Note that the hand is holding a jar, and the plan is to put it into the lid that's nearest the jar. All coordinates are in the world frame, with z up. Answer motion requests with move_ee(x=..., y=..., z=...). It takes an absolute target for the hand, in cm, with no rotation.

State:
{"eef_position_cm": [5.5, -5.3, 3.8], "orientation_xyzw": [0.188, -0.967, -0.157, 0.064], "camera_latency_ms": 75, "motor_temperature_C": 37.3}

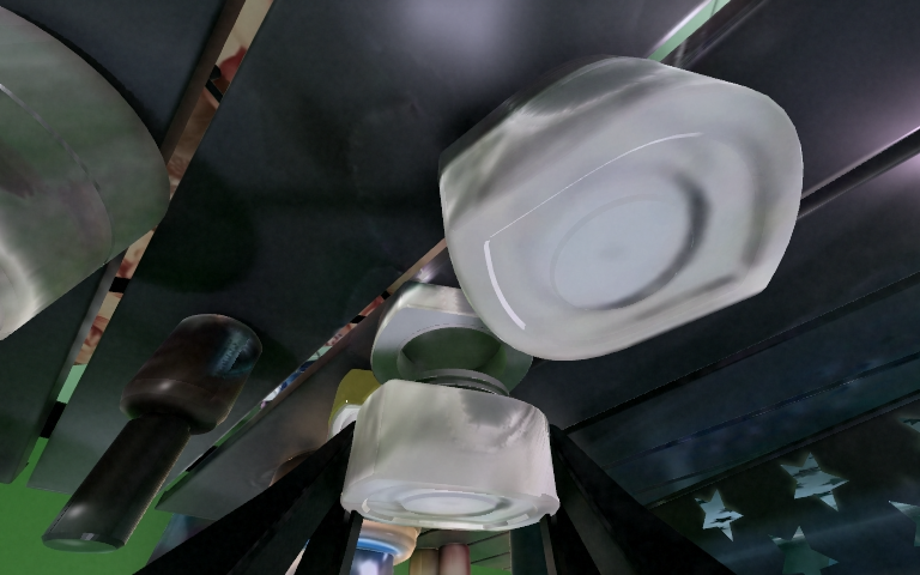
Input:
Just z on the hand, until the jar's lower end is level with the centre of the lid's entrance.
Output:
move_ee(x=5.5, y=-5.3, z=2.5)
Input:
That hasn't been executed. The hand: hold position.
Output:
move_ee(x=5.5, y=-5.3, z=3.8)
